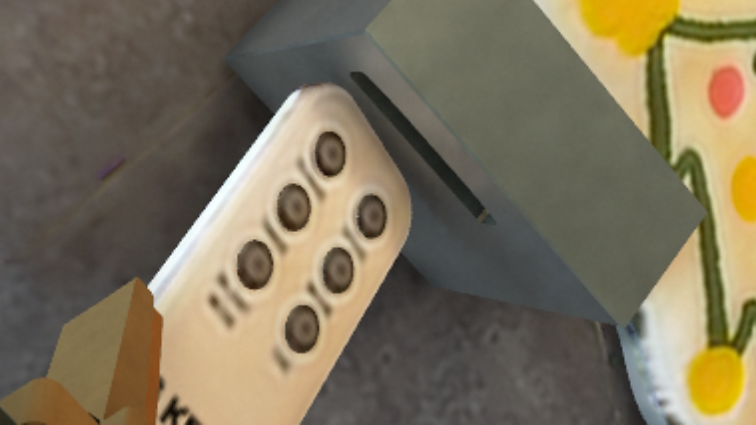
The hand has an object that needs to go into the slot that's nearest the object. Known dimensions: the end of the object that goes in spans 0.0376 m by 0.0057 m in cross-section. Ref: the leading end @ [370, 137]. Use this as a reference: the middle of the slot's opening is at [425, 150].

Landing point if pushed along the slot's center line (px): [376, 131]

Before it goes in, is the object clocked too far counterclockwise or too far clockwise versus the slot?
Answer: clockwise

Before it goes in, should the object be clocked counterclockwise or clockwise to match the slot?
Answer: counterclockwise
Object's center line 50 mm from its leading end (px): [230, 349]
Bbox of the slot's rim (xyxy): [350, 72, 495, 225]
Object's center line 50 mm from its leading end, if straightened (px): [190, 345]
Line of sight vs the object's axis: 54.4°

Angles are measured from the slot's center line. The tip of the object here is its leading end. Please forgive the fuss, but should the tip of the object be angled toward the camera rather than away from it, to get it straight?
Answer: Yes
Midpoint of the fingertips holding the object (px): [204, 418]

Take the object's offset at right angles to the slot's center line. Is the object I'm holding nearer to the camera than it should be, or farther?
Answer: It's farther than it should be.

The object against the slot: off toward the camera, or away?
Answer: away
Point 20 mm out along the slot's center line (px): [355, 233]
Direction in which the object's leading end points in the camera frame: [0.50, -0.64, 0.58]

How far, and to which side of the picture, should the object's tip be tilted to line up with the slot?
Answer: 6.4° to the right

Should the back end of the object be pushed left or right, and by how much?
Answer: Left, 6.4°
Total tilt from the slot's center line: 17.2°
